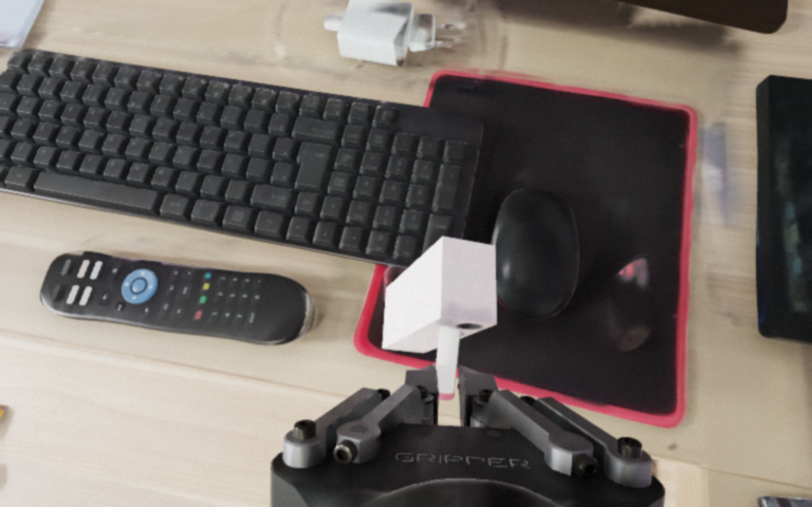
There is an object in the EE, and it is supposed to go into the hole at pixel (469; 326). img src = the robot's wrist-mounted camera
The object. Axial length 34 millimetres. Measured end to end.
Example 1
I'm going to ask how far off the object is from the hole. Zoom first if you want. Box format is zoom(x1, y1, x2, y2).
zoom(370, 280, 490, 400)
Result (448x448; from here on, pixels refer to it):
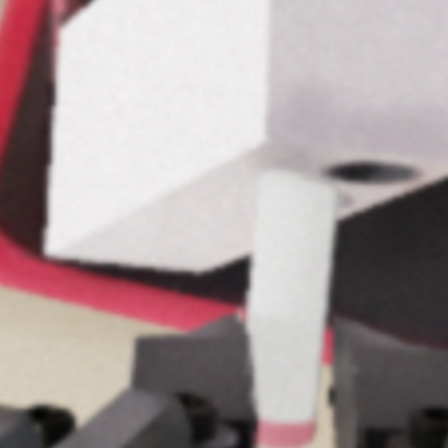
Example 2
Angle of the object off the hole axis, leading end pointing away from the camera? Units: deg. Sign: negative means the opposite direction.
-15
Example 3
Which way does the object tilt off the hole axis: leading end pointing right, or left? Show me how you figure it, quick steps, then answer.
Leading end at [300, 173]
30 mm back along its center line: [276, 411]
If it were straight, that would be at [296, 415]
The difference has a component of 22.6 px left
At about 8.14 px/mm, that's 22.6 / 8.14 = 2.8 mm
Its back end leans asin(2.8 / 30) = 5° that way, so its leading end points right
=> right
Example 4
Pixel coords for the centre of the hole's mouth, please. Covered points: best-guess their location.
[371, 173]
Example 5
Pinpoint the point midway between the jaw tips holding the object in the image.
[282, 325]
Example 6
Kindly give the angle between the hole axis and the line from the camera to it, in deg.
77
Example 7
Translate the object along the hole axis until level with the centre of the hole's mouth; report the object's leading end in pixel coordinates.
[300, 159]
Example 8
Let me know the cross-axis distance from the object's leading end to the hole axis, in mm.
11.5
